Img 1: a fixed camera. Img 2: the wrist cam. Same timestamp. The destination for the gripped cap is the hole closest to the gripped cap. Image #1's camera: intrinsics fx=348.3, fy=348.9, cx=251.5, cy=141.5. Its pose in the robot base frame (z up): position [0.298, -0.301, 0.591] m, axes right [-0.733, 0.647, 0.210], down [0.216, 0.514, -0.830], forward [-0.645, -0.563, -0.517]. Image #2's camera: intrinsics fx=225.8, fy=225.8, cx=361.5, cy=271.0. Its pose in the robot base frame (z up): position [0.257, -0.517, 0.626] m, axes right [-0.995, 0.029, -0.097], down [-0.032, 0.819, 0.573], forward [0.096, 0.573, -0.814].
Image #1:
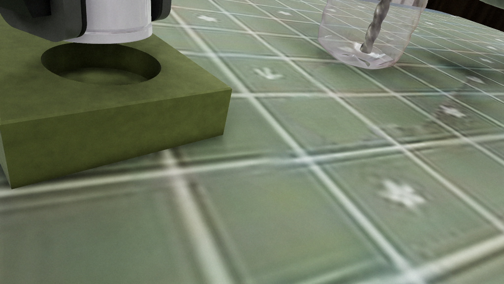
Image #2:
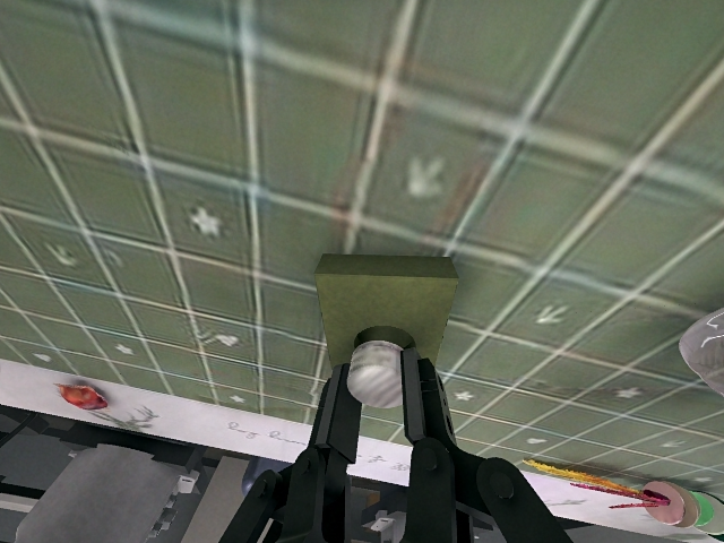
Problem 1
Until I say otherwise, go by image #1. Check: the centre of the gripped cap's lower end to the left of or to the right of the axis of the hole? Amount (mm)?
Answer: Left, 1.6 mm
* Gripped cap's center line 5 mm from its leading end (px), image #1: [96, 13]
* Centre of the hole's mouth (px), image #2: [384, 346]
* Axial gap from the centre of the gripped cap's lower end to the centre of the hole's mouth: 9.8 mm
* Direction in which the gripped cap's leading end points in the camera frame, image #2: [0.15, -0.47, 0.87]
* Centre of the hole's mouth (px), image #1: [104, 61]
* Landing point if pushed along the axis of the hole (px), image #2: [381, 346]
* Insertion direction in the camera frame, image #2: [0.10, -0.57, 0.81]
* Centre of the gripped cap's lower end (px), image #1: [98, 30]

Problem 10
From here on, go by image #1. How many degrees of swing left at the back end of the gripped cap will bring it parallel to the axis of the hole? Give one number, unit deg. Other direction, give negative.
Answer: -5

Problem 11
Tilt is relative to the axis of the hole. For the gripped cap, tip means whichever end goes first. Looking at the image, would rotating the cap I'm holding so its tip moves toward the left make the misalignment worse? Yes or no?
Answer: No
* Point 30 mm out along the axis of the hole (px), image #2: [383, 401]
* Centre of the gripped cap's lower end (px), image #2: [381, 361]
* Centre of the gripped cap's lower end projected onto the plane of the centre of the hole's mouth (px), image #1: [99, 61]

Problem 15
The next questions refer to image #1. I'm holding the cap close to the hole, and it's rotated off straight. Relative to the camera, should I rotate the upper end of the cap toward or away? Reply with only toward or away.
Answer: toward

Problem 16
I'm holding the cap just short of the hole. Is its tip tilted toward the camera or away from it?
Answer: Toward the camera.

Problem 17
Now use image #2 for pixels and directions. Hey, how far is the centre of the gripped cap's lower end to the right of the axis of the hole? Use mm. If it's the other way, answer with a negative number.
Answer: -1.6

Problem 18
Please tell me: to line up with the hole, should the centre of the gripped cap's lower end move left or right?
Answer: Right
